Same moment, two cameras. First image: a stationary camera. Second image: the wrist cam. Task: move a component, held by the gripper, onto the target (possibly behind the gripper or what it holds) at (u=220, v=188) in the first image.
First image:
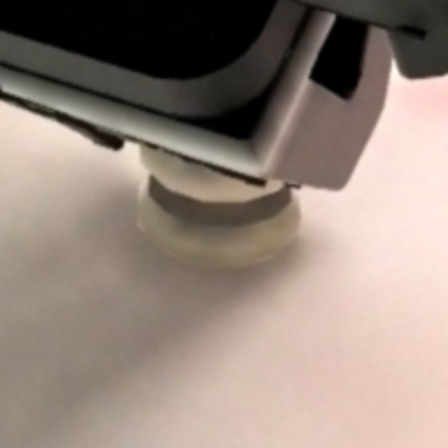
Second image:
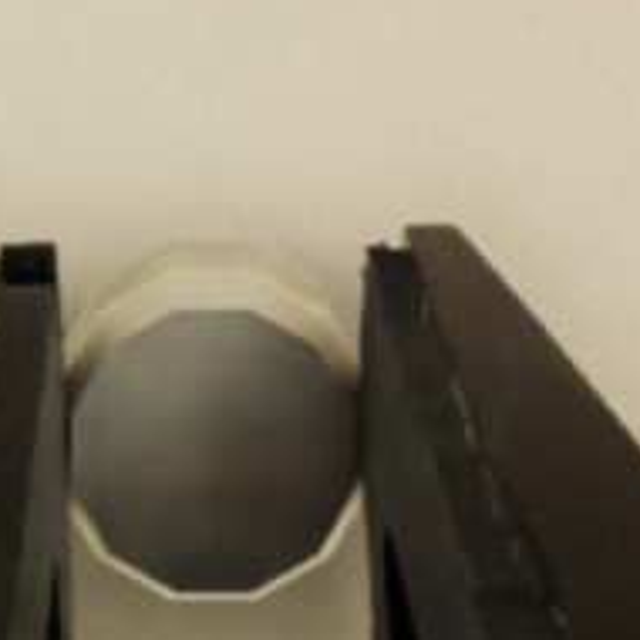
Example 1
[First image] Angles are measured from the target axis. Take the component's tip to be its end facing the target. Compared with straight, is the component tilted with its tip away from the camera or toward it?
It's tilted with its tip away from the camera.

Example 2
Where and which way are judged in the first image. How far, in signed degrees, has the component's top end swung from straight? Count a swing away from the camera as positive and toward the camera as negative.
-3°

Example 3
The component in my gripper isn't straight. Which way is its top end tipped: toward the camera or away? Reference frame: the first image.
Toward the camera.

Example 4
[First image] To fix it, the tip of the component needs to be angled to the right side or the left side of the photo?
It needs to be angled to the left side.

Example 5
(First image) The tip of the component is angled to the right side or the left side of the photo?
It is angled to the right side.
